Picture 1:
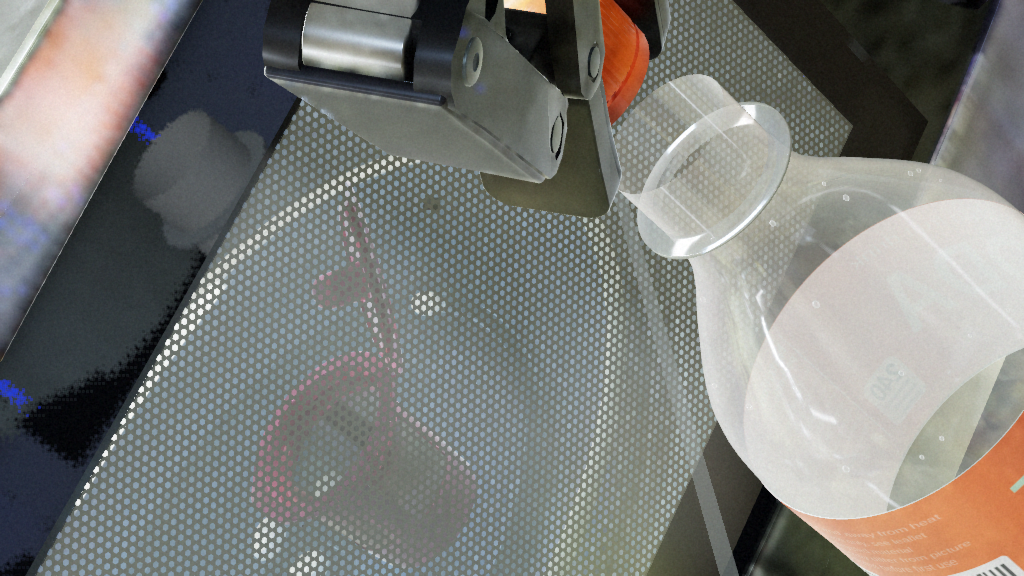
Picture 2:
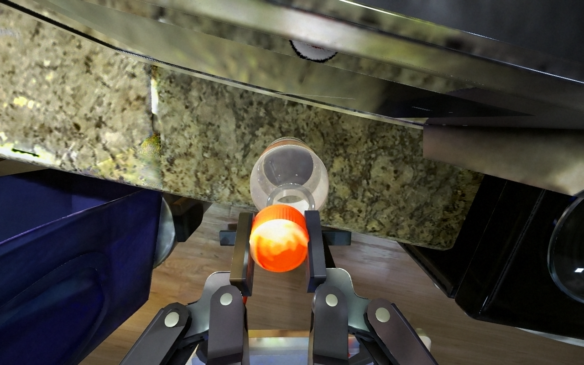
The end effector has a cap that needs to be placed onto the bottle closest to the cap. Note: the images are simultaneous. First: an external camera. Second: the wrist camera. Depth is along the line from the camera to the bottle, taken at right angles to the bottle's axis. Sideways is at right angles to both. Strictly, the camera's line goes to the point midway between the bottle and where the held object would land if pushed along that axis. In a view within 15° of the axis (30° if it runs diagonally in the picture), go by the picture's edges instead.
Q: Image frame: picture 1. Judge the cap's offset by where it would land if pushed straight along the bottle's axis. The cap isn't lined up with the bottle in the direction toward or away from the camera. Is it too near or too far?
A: Too near
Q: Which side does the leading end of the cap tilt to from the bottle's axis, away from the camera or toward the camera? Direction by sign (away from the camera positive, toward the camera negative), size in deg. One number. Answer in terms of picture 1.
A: 2
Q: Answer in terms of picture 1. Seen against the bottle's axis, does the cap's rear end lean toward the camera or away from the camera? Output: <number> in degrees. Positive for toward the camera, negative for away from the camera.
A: 2
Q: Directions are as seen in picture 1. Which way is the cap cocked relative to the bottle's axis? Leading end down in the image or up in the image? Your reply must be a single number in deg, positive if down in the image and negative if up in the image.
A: 3
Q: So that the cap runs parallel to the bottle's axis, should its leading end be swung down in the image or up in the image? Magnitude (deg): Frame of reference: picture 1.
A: 3 degrees up
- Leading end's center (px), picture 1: x=575, y=91
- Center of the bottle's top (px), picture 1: x=709, y=176
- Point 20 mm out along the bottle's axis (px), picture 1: x=640, y=110
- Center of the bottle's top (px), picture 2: x=290, y=207
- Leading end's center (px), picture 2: x=279, y=229
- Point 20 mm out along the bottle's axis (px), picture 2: x=291, y=219
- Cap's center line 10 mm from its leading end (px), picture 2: x=279, y=240
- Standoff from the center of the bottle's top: 35 mm
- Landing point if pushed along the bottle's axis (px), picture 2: x=280, y=207
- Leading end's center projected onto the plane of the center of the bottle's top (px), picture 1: x=699, y=207
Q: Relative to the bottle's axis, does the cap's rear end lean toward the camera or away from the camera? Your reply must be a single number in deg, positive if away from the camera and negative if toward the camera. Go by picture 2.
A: 4
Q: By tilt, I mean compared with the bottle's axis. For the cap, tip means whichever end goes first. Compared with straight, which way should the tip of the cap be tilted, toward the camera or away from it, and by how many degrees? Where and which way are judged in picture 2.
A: Away from the camera, 4°
